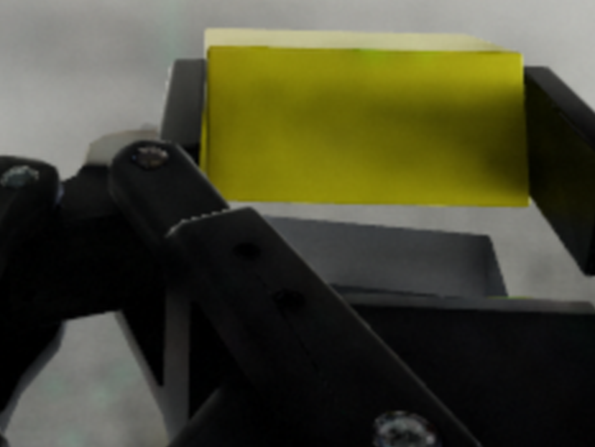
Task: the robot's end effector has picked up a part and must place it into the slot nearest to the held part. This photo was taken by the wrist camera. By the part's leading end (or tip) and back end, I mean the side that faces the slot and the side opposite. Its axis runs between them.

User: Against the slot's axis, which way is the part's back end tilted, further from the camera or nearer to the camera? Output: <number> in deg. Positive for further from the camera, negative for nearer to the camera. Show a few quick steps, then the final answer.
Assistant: If it were straight, the part would be seen about 56° from end-on
It's seen about 73° from end-on
Its back end leans 73 - 56 = 17° further from the camera, so its leading end points nearer to the camera
Answer: +17
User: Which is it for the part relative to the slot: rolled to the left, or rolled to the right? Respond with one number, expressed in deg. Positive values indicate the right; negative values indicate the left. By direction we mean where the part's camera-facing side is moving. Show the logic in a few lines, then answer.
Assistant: Across its leading end, its midline runs from (203, 178) to (502, 186)
Matched to the slot, that would run from (205, 171) to (509, 194)
So it's rolled about 9° to the right
Answer: +9
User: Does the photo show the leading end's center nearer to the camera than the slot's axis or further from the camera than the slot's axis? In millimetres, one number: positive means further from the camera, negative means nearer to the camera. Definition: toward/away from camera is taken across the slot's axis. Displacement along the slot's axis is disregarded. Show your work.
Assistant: Leading end at (352, 182), slot at (352, 267)
Gap along the axis ≈ 22.5 mm
Pushed straight in, it lands at (349, 274)
Its miss has a component of 6.8 px nearer to the camera
Scale that way ≈ 3.22 px/mm
Offset = 6.8 / 3.22 = 2.1 mm
Answer: -2.1
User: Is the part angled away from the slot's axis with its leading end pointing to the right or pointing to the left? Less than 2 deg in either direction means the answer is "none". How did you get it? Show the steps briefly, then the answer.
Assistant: Leading end at (352, 182)
20 mm back along its center line: (354, 84)
If it were straight, that would be at (355, 94)
The difference has a component of 1.3 px to the left
At about 5.07 px/mm, that's 1.3 / 5.07 = 0.3 mm
Its back end leans asin(0.3 / 20) = 1° that way, so its leading end points to the right
Answer: none
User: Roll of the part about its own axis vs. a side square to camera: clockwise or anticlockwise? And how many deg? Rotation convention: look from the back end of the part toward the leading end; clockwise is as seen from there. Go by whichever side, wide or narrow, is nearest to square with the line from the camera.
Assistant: Anticlockwise, 11 deg
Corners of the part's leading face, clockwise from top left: (204, 158), (478, 166), (531, 211), (203, 201)
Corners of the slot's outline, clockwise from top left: (219, 211), (491, 235), (520, 339), (197, 304)
